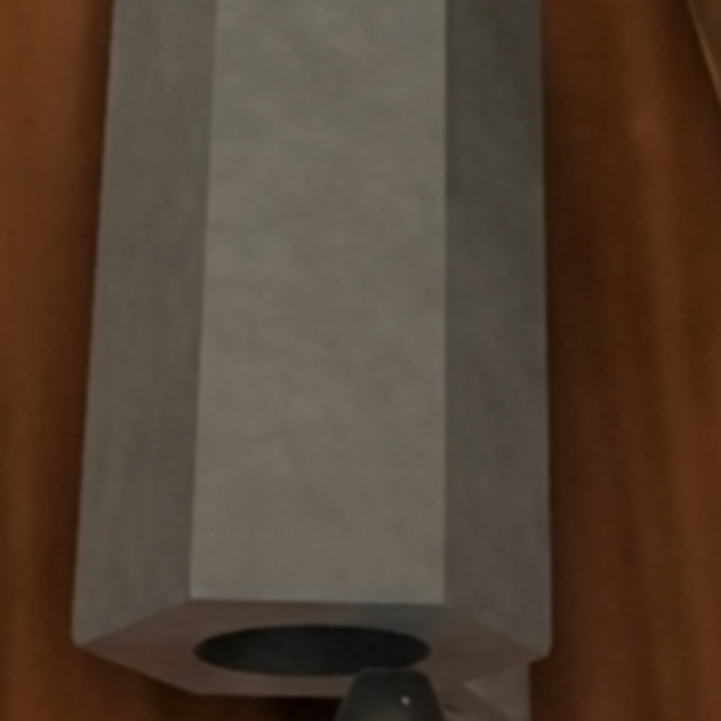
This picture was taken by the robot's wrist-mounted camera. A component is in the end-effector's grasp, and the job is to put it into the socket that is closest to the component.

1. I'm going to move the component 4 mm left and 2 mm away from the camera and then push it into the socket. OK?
Not yet. Tilt the component's back end 13.7 degrees towards the camera, pivoting on its leading end. Then make that move, and slide it straight in.

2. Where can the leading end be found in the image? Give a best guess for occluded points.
(391, 669)

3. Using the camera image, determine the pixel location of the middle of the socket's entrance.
(311, 651)

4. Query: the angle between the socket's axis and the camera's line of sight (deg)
77.6 degrees

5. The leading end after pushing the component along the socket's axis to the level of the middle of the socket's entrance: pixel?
(391, 644)
